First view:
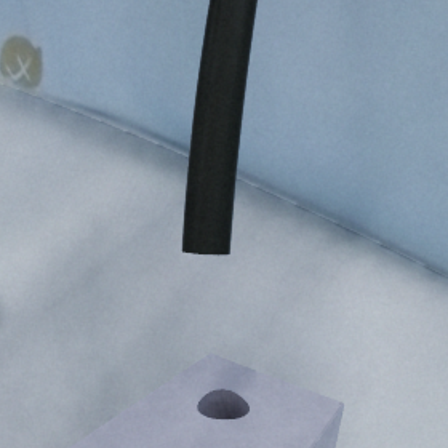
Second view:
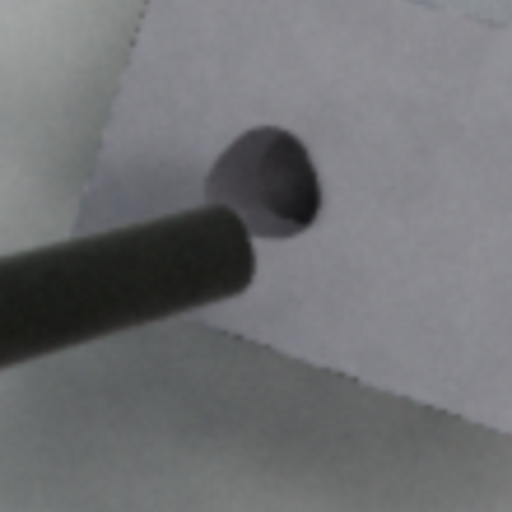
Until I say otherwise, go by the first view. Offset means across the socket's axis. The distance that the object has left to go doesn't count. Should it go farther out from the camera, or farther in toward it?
Farther out from the camera, 2 mm.
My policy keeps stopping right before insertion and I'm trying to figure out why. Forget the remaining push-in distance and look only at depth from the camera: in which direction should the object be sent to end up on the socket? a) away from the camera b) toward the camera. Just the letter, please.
a
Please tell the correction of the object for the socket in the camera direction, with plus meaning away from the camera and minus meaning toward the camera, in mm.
+2 mm
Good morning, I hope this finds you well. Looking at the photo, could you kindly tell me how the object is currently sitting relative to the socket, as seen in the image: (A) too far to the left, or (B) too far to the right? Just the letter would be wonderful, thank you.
A
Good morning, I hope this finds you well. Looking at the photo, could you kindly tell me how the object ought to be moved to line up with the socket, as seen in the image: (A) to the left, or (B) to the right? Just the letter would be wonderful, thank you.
B
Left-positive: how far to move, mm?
-4 mm
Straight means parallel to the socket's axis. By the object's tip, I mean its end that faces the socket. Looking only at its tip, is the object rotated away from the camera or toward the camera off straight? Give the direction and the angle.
Toward the camera, 10.2°
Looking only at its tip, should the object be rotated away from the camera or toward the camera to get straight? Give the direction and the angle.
Away from the camera, 10.2°
